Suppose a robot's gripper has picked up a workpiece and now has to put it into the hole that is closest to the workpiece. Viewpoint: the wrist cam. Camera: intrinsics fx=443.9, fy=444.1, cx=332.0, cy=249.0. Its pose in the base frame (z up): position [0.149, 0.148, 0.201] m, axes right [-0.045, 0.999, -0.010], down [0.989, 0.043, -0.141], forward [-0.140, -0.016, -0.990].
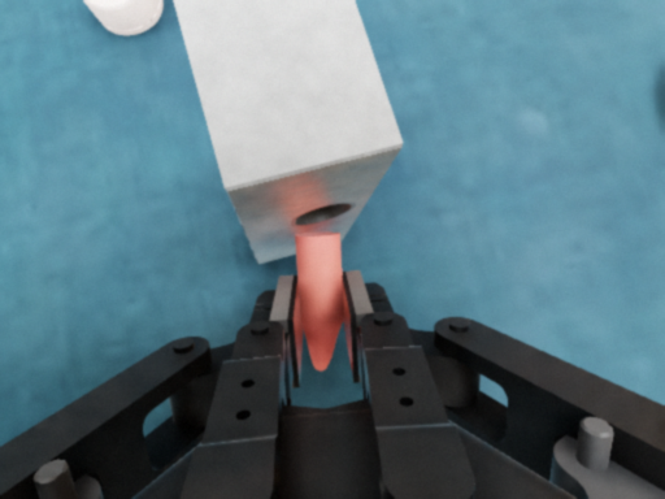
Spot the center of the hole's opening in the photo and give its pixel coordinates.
[322, 214]
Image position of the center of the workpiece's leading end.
[317, 234]
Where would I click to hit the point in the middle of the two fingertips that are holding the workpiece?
[321, 306]
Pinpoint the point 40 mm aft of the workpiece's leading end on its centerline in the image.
[323, 347]
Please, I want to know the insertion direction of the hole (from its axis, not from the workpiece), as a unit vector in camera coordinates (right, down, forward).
[-0.29, -0.95, 0.14]
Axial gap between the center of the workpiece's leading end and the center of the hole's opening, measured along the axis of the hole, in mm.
3.1 mm
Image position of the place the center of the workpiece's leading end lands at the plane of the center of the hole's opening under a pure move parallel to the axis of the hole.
[314, 225]
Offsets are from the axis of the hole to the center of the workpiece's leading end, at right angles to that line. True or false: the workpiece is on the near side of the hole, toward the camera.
False
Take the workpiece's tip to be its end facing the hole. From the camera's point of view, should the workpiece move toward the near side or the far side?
Toward the near side.
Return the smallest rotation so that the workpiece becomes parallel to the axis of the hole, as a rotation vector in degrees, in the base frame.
[5, -14, 14]
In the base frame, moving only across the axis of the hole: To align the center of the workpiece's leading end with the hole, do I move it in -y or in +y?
+y
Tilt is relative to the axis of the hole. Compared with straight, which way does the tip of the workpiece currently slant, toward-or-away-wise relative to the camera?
Toward the camera
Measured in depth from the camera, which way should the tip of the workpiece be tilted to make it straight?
Away from the camera
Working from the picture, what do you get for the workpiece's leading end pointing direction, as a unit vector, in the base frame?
[-0.96, -0.09, 0.26]
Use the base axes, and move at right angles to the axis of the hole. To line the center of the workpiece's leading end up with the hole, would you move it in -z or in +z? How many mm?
+z, 12.8 mm
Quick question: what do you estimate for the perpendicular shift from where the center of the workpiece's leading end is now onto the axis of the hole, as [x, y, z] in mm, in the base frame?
[-1.1, 3.1, 12.8]
